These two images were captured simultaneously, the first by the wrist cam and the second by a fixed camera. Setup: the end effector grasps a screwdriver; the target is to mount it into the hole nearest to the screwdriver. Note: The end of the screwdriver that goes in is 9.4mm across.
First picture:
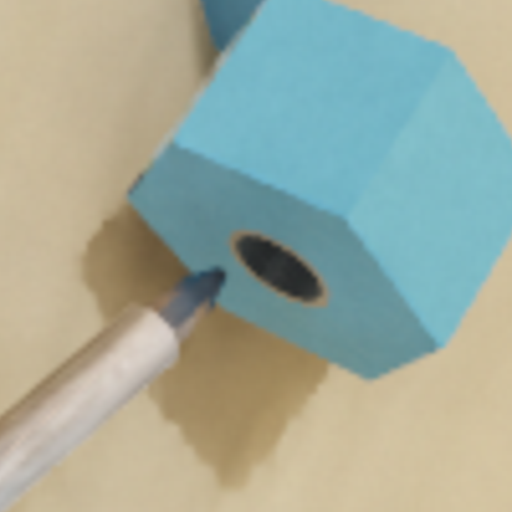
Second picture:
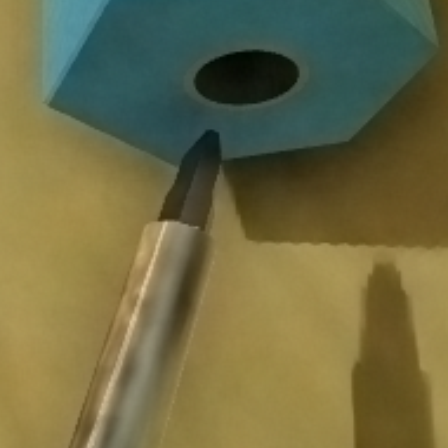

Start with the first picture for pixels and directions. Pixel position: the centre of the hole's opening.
(278, 268)

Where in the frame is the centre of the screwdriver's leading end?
(221, 273)

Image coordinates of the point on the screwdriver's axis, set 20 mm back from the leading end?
(130, 352)

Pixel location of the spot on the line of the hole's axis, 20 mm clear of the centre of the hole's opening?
(205, 380)

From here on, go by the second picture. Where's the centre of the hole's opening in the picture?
(247, 78)

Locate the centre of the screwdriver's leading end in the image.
(213, 133)

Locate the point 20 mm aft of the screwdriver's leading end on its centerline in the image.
(170, 271)

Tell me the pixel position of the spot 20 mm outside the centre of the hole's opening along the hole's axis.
(262, 215)

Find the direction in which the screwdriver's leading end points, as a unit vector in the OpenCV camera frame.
[0.13, -0.79, 0.59]

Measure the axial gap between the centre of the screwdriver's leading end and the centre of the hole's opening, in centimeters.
0.58

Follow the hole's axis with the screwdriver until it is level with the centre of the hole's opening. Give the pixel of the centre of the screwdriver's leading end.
(209, 96)

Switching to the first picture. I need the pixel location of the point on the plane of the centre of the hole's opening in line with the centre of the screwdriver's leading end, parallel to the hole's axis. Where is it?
(242, 241)

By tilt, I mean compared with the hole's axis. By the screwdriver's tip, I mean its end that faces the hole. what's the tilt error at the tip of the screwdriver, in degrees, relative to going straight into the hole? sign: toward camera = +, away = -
-15°

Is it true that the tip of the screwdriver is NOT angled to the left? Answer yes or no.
yes

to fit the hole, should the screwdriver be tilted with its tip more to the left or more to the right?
left

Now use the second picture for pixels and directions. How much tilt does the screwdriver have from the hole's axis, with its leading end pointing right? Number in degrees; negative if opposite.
19
